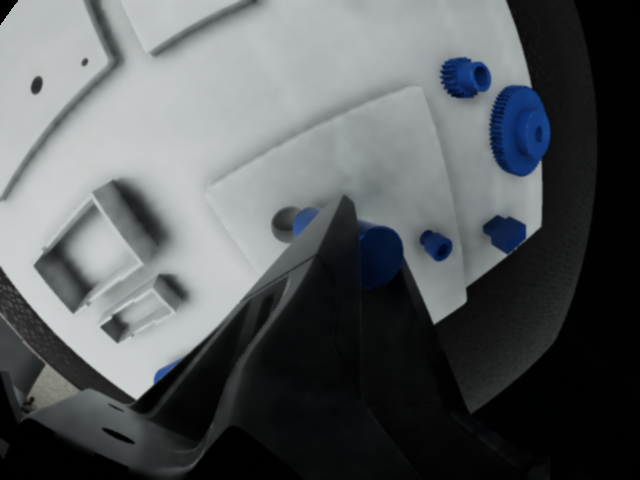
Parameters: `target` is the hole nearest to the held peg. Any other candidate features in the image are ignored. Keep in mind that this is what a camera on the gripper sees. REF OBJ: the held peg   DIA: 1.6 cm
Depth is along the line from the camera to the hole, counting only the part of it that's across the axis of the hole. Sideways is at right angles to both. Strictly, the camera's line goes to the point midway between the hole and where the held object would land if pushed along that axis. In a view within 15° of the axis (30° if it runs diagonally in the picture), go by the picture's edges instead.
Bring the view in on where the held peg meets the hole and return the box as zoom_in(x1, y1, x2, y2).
zoom_in(200, 150, 410, 360)
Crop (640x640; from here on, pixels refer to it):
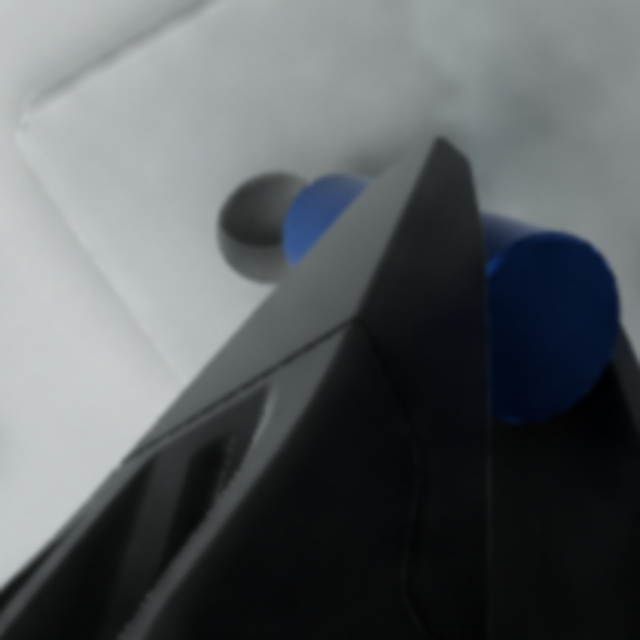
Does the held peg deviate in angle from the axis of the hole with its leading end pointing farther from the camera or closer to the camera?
Farther
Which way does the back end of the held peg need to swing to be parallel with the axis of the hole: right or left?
Left
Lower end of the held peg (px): [339, 232]
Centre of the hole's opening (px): [277, 230]
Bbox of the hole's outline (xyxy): [217, 172, 336, 284]
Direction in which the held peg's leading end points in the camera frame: [-0.36, -0.21, 0.91]
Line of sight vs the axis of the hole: 24 degrees
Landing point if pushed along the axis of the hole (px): [329, 215]
